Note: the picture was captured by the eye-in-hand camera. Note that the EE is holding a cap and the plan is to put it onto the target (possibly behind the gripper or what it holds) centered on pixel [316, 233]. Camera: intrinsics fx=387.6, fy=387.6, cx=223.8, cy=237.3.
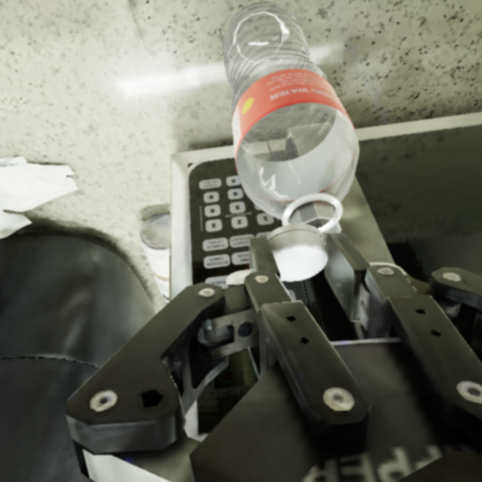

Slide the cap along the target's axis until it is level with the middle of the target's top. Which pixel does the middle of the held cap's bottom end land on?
(290,235)
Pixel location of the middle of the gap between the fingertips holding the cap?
(294,255)
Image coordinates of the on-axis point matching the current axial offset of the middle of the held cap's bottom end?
(319,241)
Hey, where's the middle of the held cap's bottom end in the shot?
(292,243)
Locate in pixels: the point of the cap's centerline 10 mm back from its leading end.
(296,261)
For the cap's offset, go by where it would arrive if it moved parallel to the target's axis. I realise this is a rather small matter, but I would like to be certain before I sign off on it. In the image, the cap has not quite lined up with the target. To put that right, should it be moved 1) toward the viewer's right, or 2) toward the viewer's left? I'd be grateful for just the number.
1
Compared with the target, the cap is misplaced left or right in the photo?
Left
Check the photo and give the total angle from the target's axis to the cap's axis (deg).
1
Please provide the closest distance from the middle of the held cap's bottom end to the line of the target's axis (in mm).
12.1
